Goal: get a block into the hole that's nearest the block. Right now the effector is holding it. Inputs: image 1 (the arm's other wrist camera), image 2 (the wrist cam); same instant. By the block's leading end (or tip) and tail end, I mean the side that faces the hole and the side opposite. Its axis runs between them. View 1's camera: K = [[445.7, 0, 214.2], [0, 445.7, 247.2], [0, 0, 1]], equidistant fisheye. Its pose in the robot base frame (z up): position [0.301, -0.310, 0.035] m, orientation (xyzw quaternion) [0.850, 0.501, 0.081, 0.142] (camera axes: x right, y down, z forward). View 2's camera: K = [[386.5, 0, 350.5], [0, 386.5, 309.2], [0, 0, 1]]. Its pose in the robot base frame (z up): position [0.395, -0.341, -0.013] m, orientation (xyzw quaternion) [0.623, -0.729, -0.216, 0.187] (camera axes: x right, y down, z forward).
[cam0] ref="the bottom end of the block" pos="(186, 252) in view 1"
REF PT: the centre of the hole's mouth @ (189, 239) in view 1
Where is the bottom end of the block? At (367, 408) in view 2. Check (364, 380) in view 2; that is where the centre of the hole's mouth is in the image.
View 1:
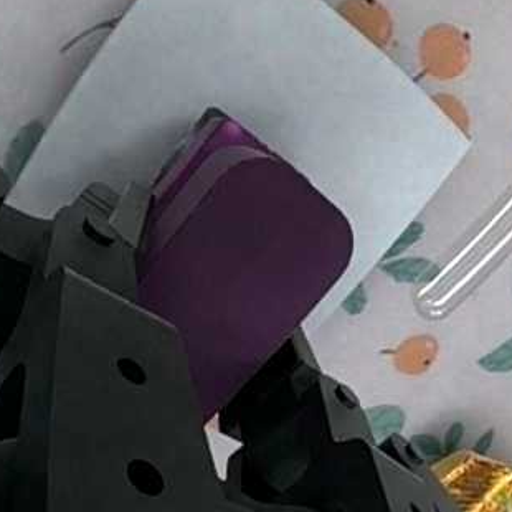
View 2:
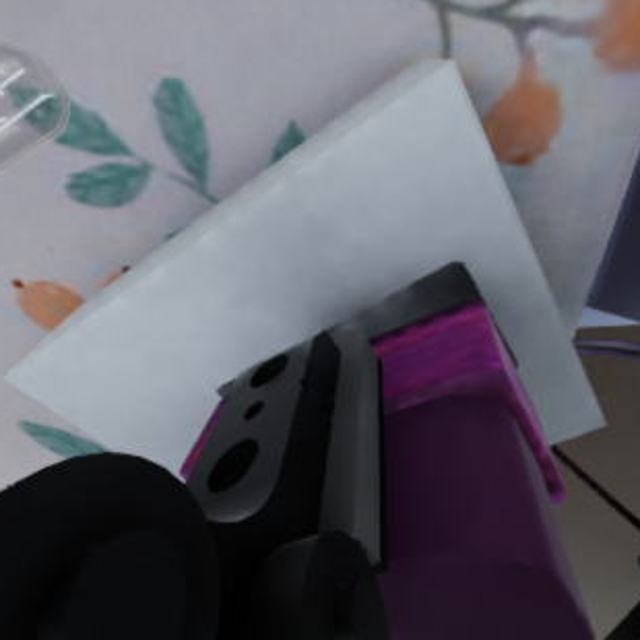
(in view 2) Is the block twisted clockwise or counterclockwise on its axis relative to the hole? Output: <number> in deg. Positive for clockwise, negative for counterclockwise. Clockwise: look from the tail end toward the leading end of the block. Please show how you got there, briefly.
Across its leading end, its midline runs from (257, 444) to (511, 360)
Matched to the hole, that would run from (259, 447) to (509, 356)
So it's rolled about 2° clockwise
Answer: 2

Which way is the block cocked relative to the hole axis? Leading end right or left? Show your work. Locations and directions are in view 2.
Leading end at (367, 408)
10 mm back along its center line: (362, 444)
If it were straight, that would be at (369, 446)
The difference has a component of 6.6 px left
At about 5.02 px/mm, that's 6.6 / 5.02 = 1.3 mm
Its tail end leans asin(1.3 / 10) = 7° that way, so its leading end points right
Answer: right

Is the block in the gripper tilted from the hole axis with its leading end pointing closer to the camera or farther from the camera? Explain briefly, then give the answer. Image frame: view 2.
Leading end at (367, 408)
10 mm back along its center line: (362, 444)
If it were straight, that would be at (369, 446)
The difference has a component of 1.3 px closer to the camera
At about 3.23 px/mm, that's 1.3 / 3.23 = 0.4 mm
Its tail end leans asin(0.4 / 10) = 2° that way, so its leading end points farther from the camera
Answer: farther
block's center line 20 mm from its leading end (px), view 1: (193, 281)
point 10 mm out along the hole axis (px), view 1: (187, 251)
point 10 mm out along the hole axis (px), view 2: (365, 411)
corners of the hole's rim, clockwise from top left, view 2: (212, 390), (461, 256), (521, 369), (298, 463)
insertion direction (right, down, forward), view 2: [0.00, -0.55, 0.84]
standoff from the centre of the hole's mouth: 9.3 mm
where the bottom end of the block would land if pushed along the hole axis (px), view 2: (365, 378)
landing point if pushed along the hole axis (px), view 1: (188, 241)

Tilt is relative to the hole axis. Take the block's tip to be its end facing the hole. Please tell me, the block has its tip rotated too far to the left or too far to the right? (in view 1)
Too far to the left.

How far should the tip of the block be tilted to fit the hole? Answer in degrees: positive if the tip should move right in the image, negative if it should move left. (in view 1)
+7°
